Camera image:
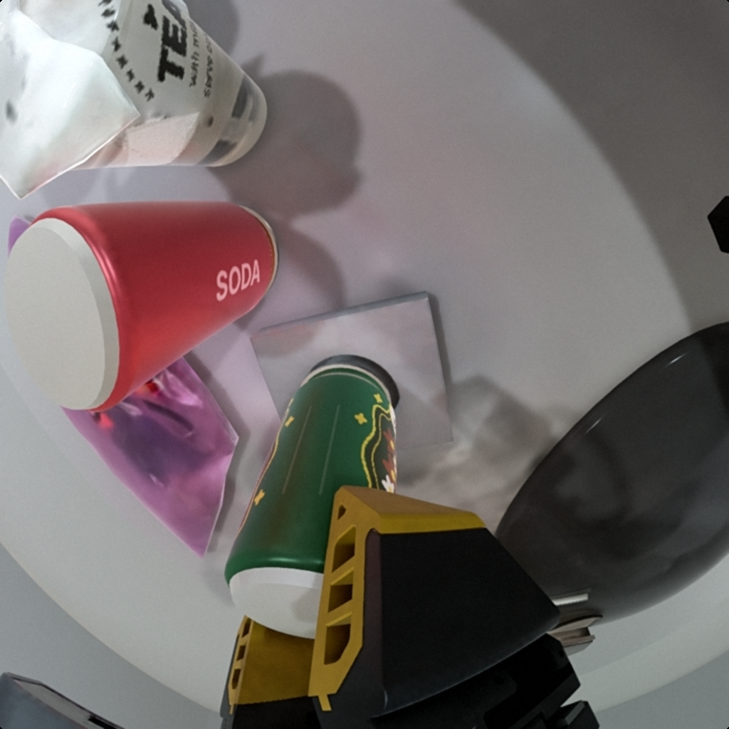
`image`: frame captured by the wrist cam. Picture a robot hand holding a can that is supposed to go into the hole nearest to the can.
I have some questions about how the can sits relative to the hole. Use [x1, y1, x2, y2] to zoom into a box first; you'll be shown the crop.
[150, 270, 550, 670]
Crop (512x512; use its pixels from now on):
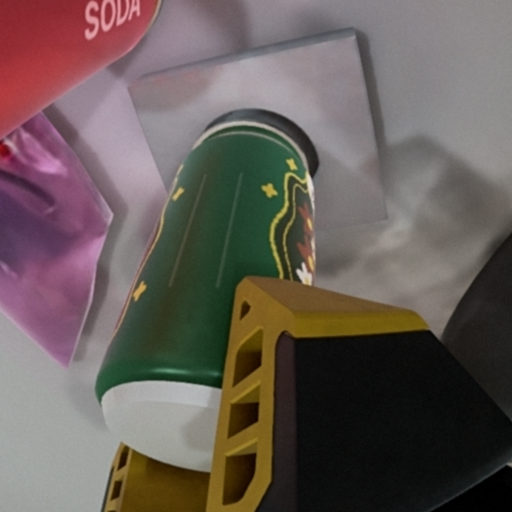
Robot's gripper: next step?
Swing the can's rear end 4.5 deg to the left and 2.9 deg nearer to the camera, pivoting on its leading end. Shift the can 2.4 mm to the right and 0.9 mm nearer to the camera. Then push it straight in.
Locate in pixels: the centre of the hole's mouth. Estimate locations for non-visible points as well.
(255,167)
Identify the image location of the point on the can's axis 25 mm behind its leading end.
(241,207)
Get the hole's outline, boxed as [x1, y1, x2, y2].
[194, 108, 319, 220]
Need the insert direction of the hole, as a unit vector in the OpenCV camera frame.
[0.12, -0.39, 0.91]
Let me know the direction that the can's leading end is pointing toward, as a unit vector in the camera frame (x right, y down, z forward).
[0.06, -0.46, 0.89]
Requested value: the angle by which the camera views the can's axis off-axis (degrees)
34.5
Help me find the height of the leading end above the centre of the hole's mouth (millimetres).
3.9
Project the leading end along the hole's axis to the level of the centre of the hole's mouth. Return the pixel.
(249,167)
